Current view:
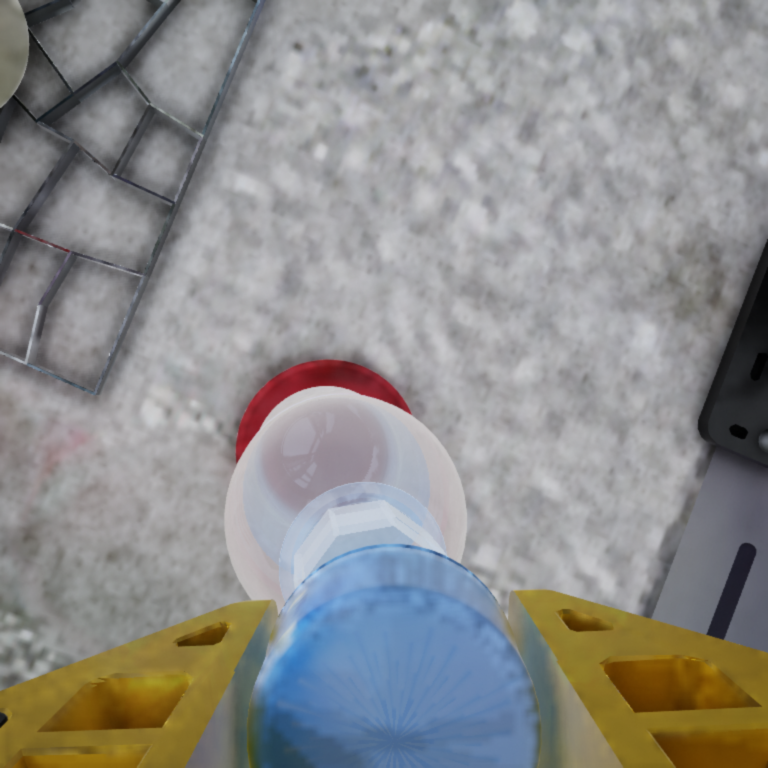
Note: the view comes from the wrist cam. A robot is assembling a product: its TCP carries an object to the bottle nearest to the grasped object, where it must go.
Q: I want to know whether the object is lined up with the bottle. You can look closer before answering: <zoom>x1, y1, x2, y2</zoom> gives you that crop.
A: <zoom>170, 348, 590, 768</zoom>
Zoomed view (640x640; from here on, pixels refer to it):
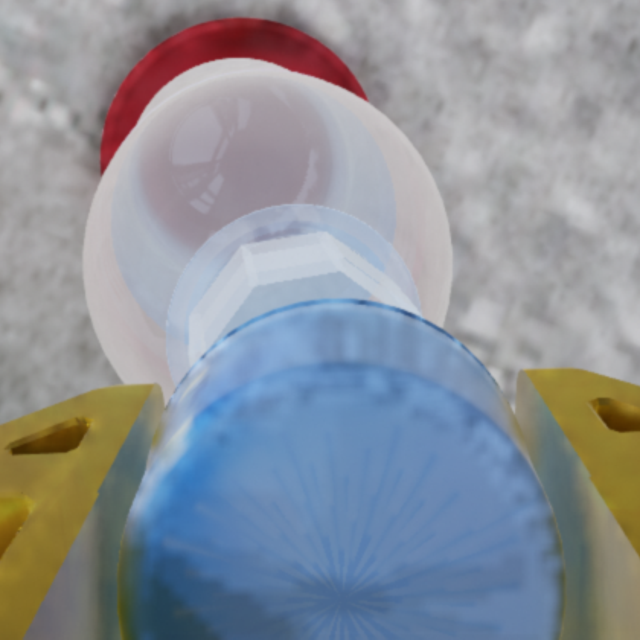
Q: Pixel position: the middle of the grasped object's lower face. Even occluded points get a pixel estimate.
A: (338, 483)
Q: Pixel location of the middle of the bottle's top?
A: (312, 382)
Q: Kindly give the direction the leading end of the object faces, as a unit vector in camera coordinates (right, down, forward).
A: [0.00, 0.01, 1.00]
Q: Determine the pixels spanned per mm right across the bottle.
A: 9.5
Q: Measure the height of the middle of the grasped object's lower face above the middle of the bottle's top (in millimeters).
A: 20.8
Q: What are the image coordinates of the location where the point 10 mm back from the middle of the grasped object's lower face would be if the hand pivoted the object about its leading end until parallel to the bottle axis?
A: (356, 538)
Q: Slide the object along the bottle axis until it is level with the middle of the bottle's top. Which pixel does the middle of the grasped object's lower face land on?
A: (311, 400)
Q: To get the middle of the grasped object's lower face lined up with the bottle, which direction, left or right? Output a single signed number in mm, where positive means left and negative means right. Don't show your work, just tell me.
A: -0.7
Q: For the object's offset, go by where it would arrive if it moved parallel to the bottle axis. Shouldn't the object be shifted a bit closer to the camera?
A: Yes
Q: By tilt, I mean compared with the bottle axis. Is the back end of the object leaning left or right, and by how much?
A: Left, 6°
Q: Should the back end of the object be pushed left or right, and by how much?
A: Right, 6°
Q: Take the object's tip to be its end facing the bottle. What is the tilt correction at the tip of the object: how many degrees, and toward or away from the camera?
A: 3° toward the camera
